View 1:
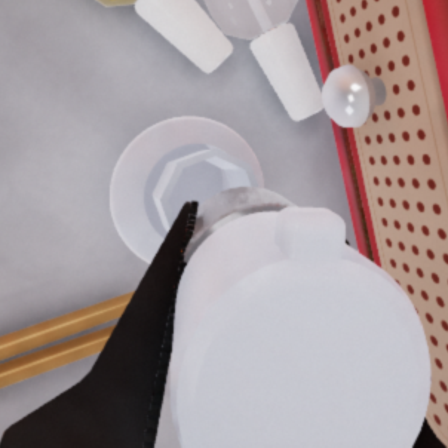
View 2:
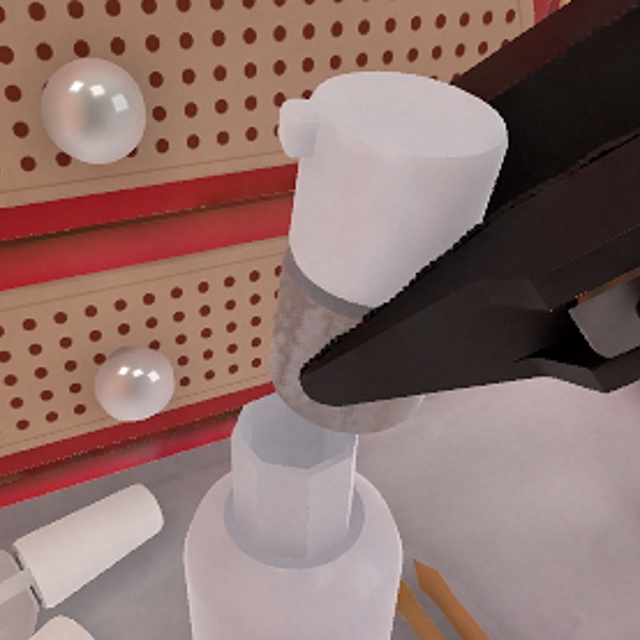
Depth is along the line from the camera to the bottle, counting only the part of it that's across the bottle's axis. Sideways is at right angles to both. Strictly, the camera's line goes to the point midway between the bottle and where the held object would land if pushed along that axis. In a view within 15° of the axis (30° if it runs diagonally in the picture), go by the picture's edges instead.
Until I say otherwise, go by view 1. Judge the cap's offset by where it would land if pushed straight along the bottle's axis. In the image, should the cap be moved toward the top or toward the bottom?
Top
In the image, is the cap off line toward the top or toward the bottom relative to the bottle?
Toward the bottom
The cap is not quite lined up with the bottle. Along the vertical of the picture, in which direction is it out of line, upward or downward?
Downward
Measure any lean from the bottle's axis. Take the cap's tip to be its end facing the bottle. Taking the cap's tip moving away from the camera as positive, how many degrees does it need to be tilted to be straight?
-5.5°
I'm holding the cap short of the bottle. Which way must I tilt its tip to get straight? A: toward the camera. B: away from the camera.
A
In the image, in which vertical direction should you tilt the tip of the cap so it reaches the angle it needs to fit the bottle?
Down
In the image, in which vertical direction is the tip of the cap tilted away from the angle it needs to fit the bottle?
Up
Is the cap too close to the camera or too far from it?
Too far
